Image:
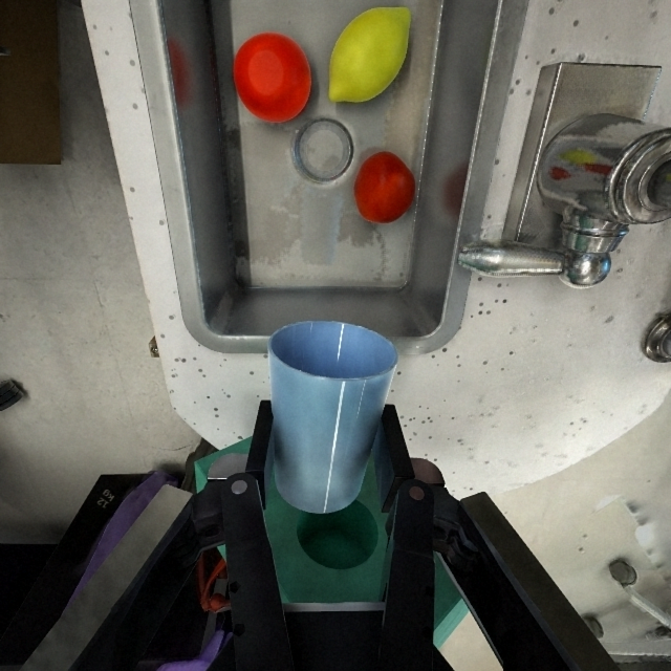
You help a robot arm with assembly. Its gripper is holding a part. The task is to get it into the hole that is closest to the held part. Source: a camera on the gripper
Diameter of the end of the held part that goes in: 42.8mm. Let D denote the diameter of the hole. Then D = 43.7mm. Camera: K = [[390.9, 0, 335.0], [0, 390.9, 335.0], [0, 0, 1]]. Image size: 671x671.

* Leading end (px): [318, 479]
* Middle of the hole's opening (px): [337, 528]
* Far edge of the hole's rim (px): [341, 494]
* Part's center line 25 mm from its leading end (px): [323, 433]
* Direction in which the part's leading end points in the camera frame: [-0.11, 0.90, 0.41]
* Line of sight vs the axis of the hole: 36°
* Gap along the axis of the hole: 50 mm
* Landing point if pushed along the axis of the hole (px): [309, 548]
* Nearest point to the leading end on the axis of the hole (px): [349, 460]
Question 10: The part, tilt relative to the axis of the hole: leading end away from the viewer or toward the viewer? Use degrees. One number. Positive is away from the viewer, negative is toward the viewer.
-4
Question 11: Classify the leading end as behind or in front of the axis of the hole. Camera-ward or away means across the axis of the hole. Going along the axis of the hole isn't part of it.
In front
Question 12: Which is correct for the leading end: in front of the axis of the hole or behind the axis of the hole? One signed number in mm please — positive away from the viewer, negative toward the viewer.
-14
